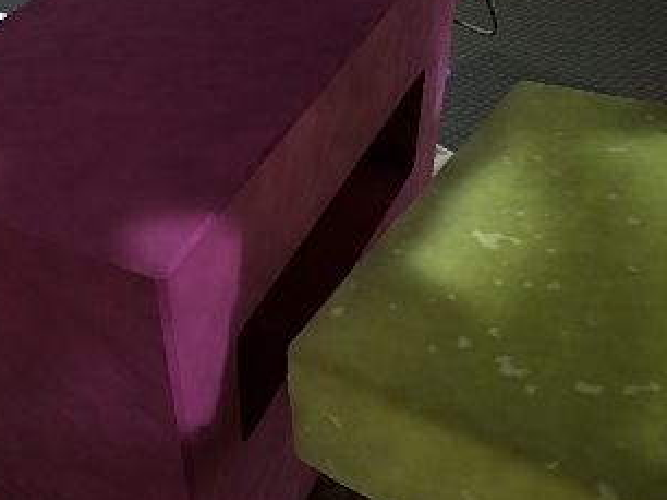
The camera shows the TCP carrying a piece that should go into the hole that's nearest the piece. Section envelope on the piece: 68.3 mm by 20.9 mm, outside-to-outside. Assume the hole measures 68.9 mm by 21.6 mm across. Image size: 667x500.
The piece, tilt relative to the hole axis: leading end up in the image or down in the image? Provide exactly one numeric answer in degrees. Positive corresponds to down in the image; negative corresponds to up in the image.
-3
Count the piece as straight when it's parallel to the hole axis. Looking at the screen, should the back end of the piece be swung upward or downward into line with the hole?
upward
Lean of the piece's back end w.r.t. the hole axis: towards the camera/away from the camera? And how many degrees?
Towards, 8 deg
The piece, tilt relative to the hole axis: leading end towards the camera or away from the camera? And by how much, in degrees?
Away, 8 deg
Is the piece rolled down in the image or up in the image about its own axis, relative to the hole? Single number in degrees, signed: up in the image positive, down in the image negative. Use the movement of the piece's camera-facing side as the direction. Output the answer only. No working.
0
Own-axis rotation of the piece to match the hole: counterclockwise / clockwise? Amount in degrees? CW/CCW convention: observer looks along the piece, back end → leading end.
0 deg
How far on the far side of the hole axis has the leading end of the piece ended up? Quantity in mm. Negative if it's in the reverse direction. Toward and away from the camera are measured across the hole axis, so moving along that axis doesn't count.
-1.6
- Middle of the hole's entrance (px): [345, 232]
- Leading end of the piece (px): [413, 245]
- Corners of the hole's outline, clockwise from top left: [426, 63], [414, 167], [242, 448], [235, 338]
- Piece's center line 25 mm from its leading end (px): [613, 310]
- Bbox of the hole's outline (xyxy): [235, 63, 426, 448]
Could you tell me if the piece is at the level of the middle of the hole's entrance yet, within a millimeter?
No
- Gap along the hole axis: 10.1 mm
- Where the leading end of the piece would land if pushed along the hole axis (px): [344, 226]
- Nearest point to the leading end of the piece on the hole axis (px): [413, 252]
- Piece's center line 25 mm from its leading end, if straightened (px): [617, 301]
